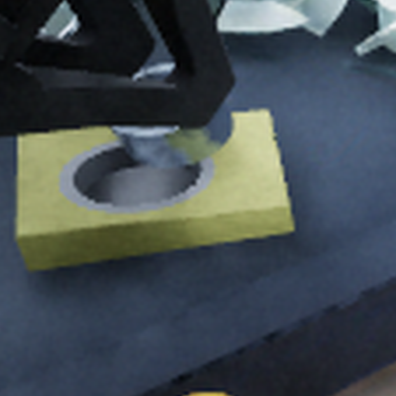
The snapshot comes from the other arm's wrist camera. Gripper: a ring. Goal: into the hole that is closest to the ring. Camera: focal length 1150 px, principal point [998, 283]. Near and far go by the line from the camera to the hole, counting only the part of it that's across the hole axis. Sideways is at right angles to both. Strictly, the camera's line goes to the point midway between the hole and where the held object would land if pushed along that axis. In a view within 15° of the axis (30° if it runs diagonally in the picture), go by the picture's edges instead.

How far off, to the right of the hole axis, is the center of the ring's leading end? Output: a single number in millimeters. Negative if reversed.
10.2
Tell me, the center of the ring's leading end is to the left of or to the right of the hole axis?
Right
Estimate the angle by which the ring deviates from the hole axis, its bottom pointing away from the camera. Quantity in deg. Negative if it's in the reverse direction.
9
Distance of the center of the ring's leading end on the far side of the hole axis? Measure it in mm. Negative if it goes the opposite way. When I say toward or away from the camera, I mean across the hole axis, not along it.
6.2
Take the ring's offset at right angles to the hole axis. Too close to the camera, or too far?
Too far.
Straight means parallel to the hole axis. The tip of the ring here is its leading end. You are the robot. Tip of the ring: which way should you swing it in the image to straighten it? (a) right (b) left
b
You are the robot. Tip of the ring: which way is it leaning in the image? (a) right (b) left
a
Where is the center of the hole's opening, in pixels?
[138, 173]
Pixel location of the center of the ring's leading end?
[179, 131]
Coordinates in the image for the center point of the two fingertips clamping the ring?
[176, 85]
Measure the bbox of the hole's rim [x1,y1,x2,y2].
[72, 143, 201, 205]
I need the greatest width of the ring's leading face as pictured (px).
112
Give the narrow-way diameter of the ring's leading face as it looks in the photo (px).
67
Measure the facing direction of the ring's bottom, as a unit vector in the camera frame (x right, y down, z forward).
[-0.14, 0.59, 0.80]
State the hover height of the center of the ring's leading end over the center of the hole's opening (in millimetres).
6.1
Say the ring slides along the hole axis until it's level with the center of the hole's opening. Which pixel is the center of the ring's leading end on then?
[185, 152]
